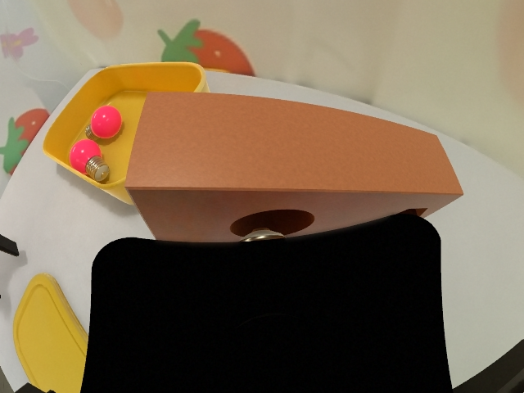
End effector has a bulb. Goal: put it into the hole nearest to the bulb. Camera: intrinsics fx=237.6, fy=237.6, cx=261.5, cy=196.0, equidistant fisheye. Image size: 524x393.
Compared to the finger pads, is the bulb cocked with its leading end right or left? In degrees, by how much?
Can't tell exactly from this view: probably between 25 degrees left and 12 degrees right. I'd look again from closer, or from another side.
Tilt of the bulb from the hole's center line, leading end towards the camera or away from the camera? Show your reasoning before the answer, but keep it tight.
If it were straight, the bulb would be seen about 72° from end-on
It's seen about 75° from end-on
Its rear end leans 75 - 72 = 3° away from the camera, so its leading end points towards the camera
=> Towards
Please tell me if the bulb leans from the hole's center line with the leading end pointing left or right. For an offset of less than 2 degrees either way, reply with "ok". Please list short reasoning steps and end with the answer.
Leading end at [260, 228]
10 mm back along its center line: [263, 250]
If it were straight, that would be at [262, 250]
The difference has a component of 0.2 px right
At about 2.35 px/mm, that's 0.2 / 2.35 = 0.1 mm
Its rear end leans asin(0.1 / 10) = 1° that way, so its leading end points left
=> ok
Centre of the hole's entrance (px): [272, 226]
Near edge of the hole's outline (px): [271, 210]
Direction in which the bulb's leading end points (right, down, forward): [-0.11, -0.92, 0.38]
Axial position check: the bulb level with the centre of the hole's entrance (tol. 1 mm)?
Yes
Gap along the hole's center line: 0.0 mm
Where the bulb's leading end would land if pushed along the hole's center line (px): [260, 228]
